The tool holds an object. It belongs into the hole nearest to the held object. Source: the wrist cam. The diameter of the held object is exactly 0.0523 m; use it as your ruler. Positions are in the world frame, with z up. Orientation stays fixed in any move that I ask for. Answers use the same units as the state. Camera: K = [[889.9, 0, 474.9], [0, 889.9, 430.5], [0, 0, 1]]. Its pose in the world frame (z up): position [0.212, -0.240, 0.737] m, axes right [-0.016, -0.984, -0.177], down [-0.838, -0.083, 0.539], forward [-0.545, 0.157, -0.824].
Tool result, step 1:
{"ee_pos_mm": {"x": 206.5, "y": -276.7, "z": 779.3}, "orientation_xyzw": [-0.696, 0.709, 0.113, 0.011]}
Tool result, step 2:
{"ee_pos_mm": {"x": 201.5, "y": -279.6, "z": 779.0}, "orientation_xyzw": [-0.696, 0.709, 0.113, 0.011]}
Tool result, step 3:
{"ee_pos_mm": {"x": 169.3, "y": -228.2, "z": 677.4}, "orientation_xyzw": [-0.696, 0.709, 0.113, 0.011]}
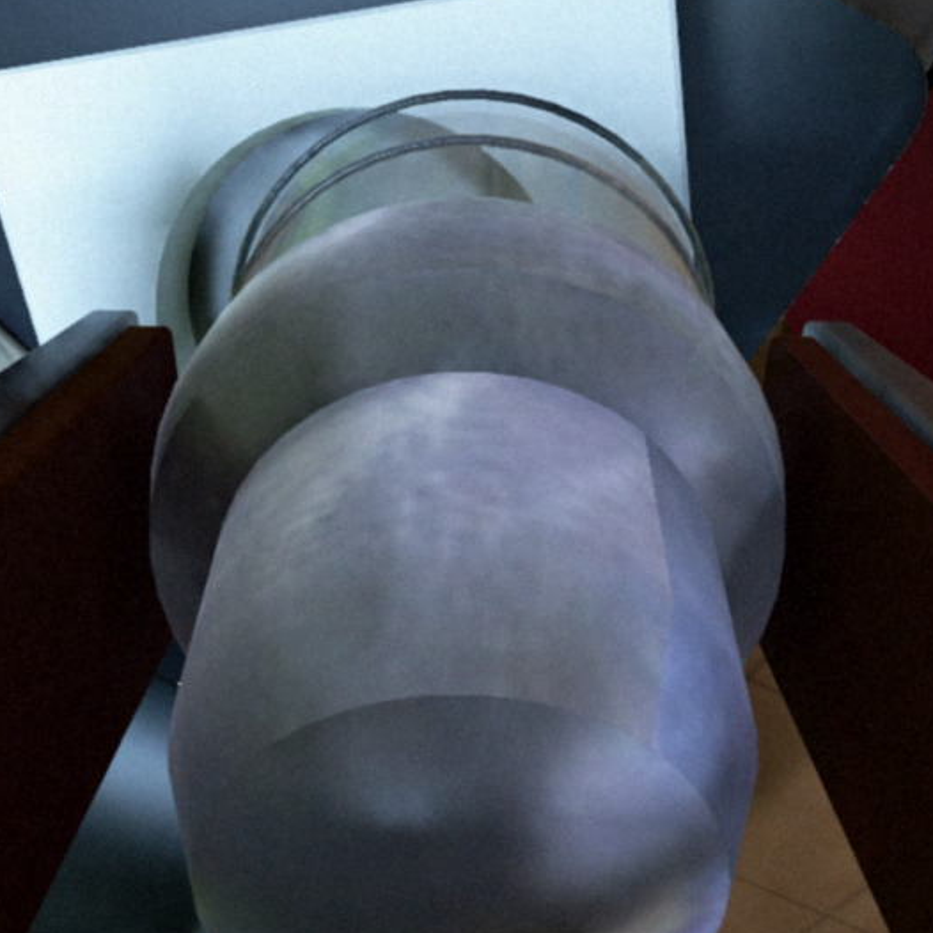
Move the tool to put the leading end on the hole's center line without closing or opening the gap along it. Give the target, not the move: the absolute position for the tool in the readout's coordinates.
{"x": 167.6, "y": -214.2, "z": 680.2}
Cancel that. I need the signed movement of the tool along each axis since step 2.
{"x": -32.2, "y": 51.4, "z": -101.6}
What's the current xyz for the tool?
{"x": 169.3, "y": -228.2, "z": 677.4}
